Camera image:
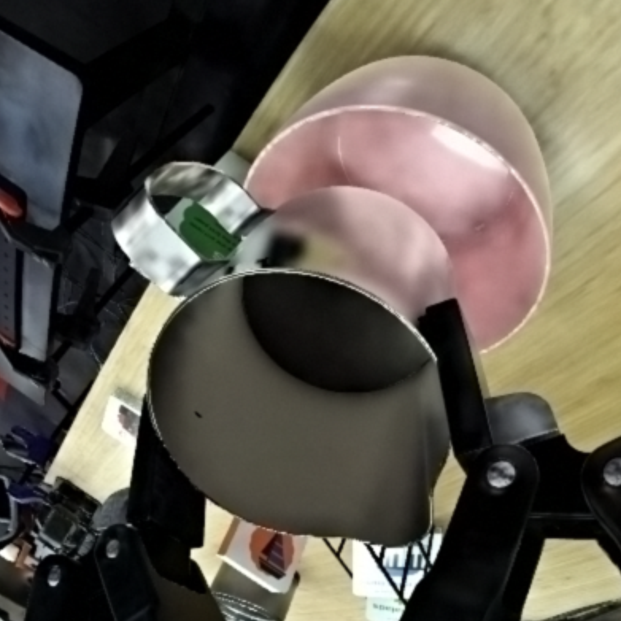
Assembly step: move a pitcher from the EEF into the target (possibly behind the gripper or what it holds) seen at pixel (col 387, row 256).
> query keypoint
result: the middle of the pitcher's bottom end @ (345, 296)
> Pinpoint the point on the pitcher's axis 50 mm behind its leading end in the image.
(319, 356)
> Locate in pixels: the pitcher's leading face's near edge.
(386, 193)
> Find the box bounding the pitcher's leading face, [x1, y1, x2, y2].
[239, 186, 456, 394]
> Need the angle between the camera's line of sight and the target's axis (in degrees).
40°
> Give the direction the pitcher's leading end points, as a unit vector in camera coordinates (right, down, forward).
[0.14, -0.21, 0.97]
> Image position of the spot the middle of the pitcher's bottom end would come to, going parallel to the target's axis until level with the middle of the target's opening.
(367, 246)
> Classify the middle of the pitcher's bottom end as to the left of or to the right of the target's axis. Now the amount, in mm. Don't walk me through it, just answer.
Left, 8.5 mm
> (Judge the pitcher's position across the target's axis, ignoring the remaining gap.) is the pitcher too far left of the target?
yes
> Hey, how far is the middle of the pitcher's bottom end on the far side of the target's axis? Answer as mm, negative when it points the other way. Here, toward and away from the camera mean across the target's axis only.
-0.9
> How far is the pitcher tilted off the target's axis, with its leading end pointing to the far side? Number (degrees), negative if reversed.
25
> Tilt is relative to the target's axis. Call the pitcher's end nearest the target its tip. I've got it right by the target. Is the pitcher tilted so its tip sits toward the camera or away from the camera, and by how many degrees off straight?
Tip away from the camera, 25°
